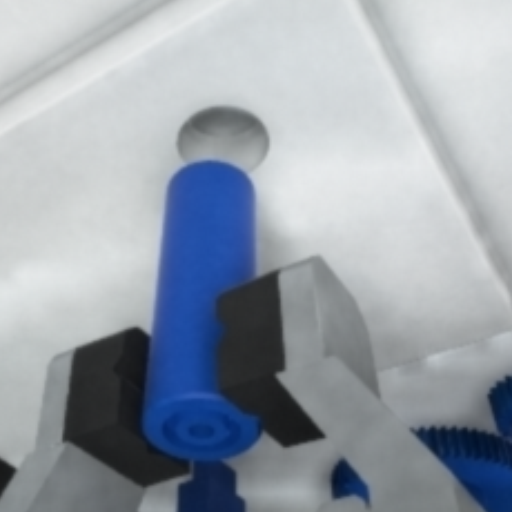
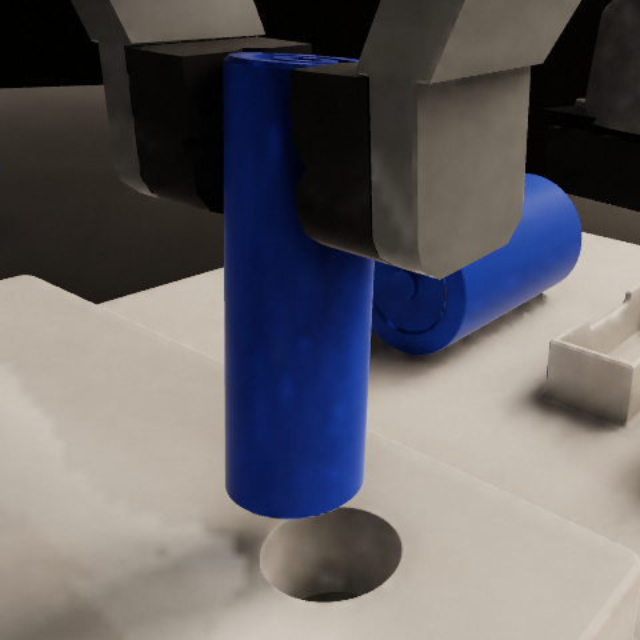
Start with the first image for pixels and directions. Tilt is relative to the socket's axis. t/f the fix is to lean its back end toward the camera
false
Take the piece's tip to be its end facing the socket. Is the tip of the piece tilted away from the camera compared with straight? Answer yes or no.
yes
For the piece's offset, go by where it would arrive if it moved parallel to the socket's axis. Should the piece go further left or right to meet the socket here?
right
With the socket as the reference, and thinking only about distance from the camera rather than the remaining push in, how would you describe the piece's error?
Further from the camera than the target
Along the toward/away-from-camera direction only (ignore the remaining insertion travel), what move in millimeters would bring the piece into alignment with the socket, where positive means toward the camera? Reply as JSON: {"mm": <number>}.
{"mm": 4}
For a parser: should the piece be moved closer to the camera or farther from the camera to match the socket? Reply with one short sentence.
It should be moved closer to the camera.
